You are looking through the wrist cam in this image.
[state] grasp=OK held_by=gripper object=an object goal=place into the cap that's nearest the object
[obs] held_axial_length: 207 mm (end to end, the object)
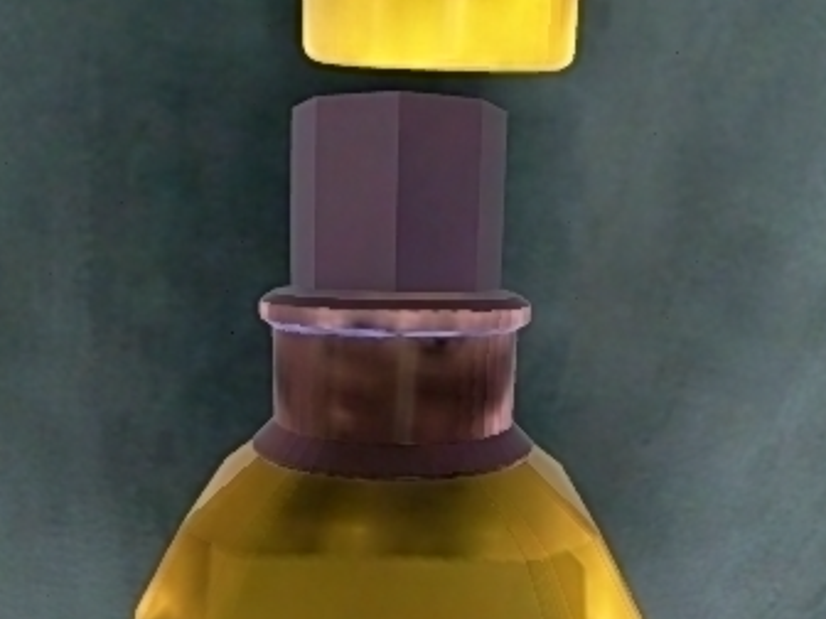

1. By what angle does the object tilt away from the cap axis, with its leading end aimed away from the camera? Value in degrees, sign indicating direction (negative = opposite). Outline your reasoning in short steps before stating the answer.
Leading end at (399, 105)
50 mm back along its center line: (391, 506)
If it were straight, that would be at (394, 464)
The difference has a component of 52.7 px toward the camera
At about 3.99 px/mm, that's 52.7 / 3.99 = 13.2 mm
Its back end leans asin(13.2 / 50) = 15° that way, so its leading end points away from the camera
=> 15
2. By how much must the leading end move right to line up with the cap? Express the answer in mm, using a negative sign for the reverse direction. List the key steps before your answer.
Leading end at (399, 105), cap at (438, 59)
Gap along the axis ≈ 5.8 mm
Pushed straight in, it lands at (400, 58)
Its miss has a component of 38.0 px left
Scale that way ≈ 9.06 px/mm
Offset = 38.0 / 9.06 = 4.2 mm
=> 4.2
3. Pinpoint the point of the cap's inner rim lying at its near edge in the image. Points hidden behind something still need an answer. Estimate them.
(440, 69)
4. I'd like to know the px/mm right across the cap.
9.1
